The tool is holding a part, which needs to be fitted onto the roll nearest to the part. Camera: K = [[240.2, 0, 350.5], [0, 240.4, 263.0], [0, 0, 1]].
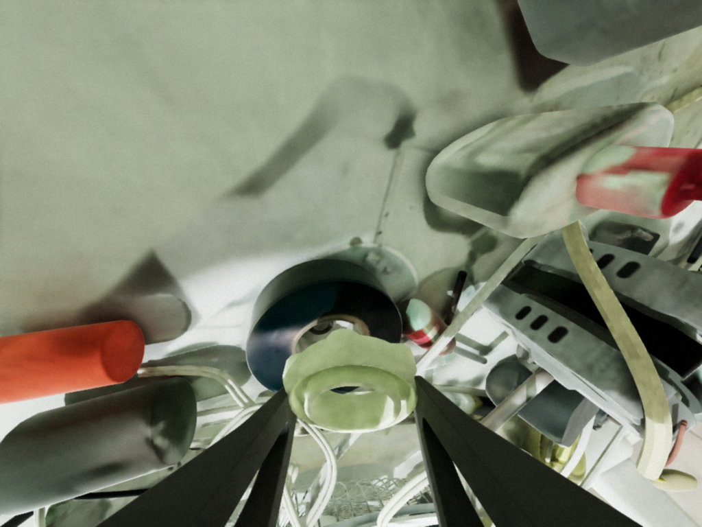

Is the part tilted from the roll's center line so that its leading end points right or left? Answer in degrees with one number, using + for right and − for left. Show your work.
Leading end at (352, 374)
10 mm back along its center line: (352, 398)
If it were straight, that would be at (359, 396)
The difference has a component of 6.8 px left
At about 2.66 px/mm, that's 6.8 / 2.66 = 2.6 mm
Its back end leans asin(2.6 / 10) = 15° that way, so its leading end points right
Final answer: 15
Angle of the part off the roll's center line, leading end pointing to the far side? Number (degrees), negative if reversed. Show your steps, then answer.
Leading end at (352, 374)
10 mm back along its center line: (352, 398)
If it were straight, that would be at (359, 396)
The difference has a component of 0.8 px to the far side
At about 1.6 px/mm, that's 0.8 / 1.6 = 0.5 mm
Its back end leans asin(0.5 / 10) = 3° that way, so its leading end points to the near side
Final answer: -3
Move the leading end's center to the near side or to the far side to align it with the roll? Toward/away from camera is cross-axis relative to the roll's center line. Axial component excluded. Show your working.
Leading end at (352, 374), roll at (330, 348)
Gap along the axis ≈ 20.3 mm
Pushed straight on, it lands at (342, 339)
Its miss has a component of 5.0 px to the near side
Scale that way ≈ 1.47 px/mm
Offset = 5.0 / 1.47 = 3.4 mm
Final answer: Far side
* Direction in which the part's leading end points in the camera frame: [0.00, -0.53, 0.85]
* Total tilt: 15°
